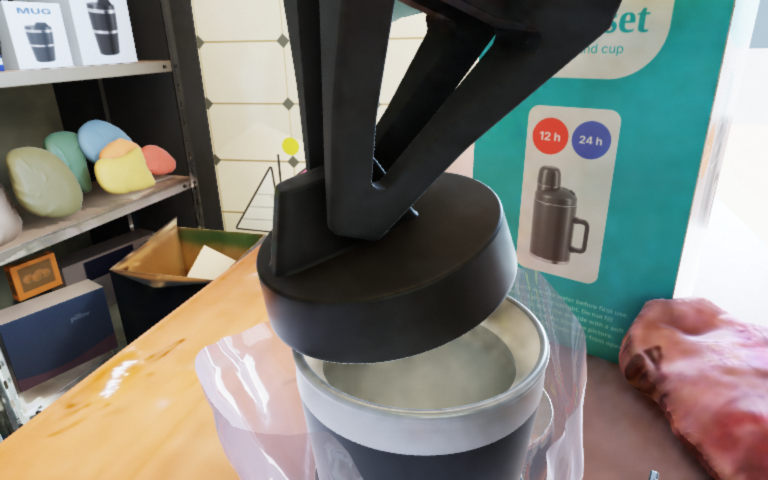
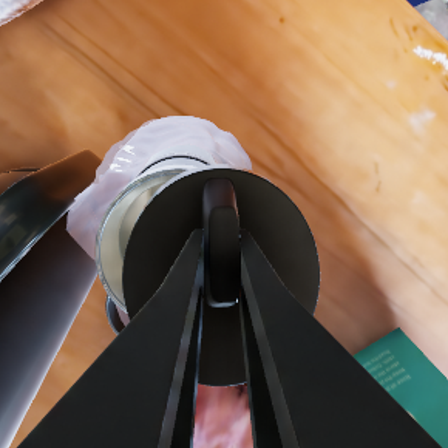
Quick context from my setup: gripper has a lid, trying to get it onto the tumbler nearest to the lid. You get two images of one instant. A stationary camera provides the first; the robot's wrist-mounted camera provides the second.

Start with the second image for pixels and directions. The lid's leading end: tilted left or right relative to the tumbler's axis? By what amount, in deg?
1° right
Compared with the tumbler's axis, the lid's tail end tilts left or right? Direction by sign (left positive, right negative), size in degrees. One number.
1
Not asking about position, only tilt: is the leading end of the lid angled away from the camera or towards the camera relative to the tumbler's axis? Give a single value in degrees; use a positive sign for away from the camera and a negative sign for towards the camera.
14
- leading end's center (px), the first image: (389, 273)
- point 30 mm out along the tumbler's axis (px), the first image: (419, 226)
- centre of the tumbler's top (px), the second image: (177, 249)
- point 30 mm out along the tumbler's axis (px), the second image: (174, 293)
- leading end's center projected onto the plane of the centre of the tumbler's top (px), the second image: (217, 246)
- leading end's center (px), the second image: (219, 256)
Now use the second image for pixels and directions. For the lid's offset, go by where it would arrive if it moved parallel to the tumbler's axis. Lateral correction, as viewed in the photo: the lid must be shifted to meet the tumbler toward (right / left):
Left
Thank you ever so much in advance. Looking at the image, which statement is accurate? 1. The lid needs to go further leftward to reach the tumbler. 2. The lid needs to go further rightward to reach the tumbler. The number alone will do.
1
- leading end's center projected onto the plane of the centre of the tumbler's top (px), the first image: (389, 300)
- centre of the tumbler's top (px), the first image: (418, 327)
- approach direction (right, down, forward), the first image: [0.02, 0.93, 0.37]
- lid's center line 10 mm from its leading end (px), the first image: (381, 245)
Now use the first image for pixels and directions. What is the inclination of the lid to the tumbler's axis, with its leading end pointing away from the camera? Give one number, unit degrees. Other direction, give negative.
9
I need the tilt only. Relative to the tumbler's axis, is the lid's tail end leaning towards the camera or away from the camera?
towards
